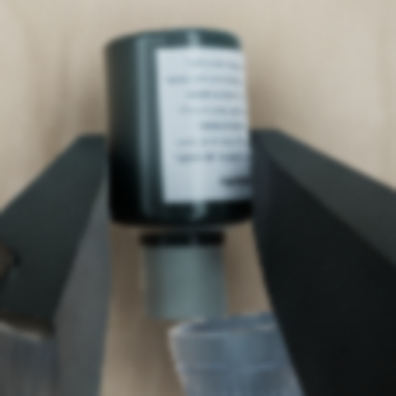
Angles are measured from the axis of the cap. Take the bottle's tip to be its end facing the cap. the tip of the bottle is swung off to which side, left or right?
left
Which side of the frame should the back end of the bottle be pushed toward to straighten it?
Left
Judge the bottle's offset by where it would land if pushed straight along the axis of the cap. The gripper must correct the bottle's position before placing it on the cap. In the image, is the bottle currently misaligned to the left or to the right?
To the left
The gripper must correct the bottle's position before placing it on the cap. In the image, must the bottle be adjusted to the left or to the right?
To the right
